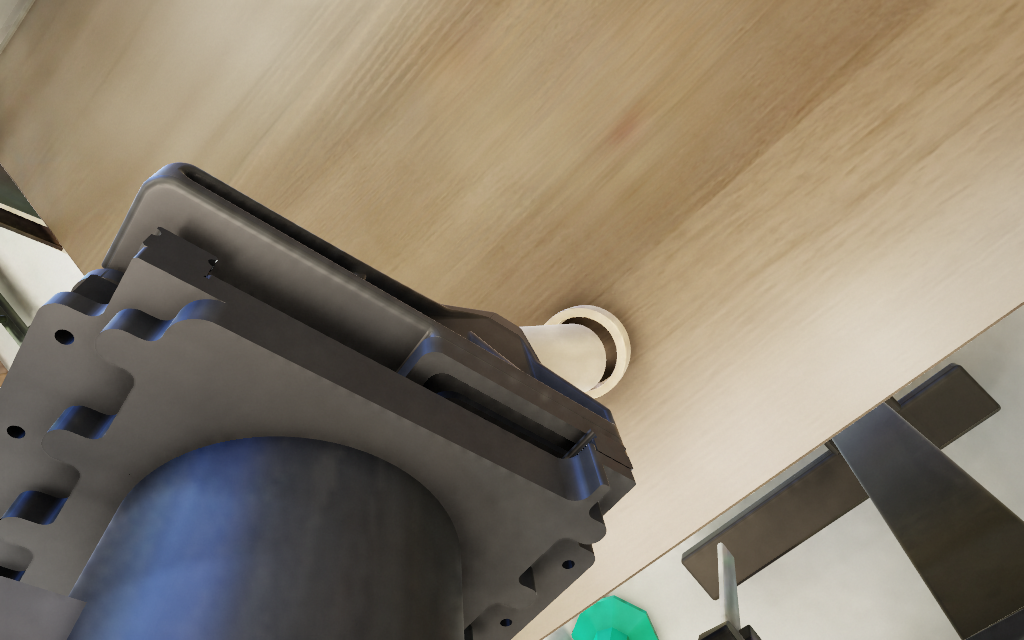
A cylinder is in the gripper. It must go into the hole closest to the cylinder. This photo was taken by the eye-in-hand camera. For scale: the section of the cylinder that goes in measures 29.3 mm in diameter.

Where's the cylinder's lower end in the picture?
[573, 358]
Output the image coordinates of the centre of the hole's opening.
[579, 354]
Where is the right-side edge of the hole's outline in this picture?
[617, 356]
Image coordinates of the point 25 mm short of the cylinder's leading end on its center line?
[547, 363]
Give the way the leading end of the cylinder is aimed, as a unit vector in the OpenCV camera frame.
[0.48, -0.02, 0.88]
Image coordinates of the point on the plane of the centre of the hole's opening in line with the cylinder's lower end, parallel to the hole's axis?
[579, 354]
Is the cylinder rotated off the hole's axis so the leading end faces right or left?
Right
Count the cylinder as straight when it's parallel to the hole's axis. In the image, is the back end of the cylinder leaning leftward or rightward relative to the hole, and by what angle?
Leftward, 11.0°
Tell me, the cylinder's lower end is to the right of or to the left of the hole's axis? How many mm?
Left, 0.2 mm
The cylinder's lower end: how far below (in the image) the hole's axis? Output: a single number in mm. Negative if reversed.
0.0
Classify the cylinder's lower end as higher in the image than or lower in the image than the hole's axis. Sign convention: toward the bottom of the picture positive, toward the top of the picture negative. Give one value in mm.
0.0
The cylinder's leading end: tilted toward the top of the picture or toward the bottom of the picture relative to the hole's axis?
Down
